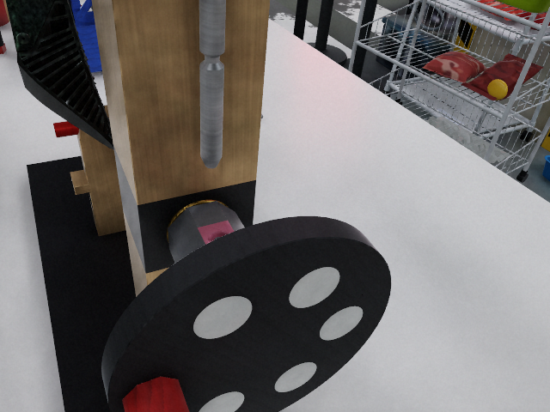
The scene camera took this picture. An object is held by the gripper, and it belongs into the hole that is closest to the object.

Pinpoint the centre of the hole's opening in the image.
[221, 239]

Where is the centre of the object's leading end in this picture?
[211, 165]

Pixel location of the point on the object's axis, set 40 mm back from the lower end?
[212, 26]

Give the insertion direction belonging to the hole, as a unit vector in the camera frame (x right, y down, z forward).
[-0.09, 0.77, 0.64]

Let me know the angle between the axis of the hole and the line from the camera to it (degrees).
46 degrees

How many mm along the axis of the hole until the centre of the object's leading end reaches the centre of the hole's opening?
31.1 mm

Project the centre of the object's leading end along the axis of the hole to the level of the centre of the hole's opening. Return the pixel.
[211, 243]

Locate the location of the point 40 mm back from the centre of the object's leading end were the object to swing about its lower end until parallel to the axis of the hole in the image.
[211, 26]

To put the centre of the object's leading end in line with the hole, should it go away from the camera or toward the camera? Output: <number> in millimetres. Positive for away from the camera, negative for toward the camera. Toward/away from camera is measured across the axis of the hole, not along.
2.0

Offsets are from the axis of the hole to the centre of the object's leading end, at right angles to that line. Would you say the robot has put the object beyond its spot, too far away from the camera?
No

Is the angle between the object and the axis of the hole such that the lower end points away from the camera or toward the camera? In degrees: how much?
away, 1 degree

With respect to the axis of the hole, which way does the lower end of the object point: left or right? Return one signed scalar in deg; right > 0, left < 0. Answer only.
0

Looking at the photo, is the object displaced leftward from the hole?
Yes

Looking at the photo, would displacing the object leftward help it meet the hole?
No

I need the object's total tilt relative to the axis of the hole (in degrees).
1 degree
